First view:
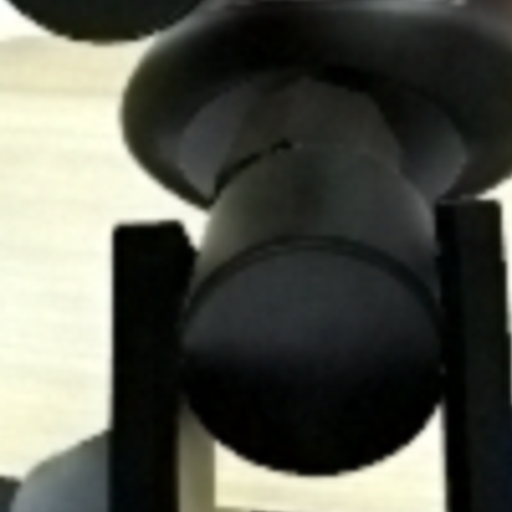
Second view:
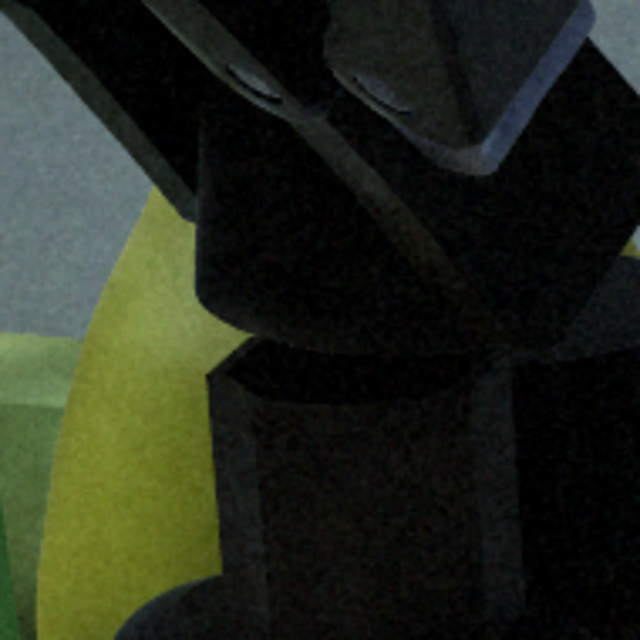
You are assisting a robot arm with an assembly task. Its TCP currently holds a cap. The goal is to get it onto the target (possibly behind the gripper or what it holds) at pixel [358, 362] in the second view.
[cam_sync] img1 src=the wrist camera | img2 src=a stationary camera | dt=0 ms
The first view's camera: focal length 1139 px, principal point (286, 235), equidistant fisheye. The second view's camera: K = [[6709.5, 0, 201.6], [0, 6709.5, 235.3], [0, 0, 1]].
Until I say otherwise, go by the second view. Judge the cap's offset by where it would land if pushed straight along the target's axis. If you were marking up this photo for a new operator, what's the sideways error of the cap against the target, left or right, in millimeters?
Right, 2 mm

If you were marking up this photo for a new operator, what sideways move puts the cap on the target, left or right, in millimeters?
Left, 2 mm

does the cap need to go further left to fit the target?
yes

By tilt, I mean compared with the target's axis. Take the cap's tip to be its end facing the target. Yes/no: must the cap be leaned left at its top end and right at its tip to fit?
yes

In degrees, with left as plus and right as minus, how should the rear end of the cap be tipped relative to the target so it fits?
+6°

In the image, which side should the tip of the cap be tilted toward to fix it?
Right

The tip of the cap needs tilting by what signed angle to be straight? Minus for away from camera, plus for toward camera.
+2°

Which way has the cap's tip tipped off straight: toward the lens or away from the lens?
Away from the lens, by 2°.

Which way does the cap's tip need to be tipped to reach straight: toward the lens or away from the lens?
Toward the lens, by 2°.

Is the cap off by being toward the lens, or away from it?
Toward the lens, 3 mm.

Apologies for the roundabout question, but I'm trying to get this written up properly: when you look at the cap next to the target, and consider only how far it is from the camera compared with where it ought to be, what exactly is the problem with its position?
It's too close to the camera
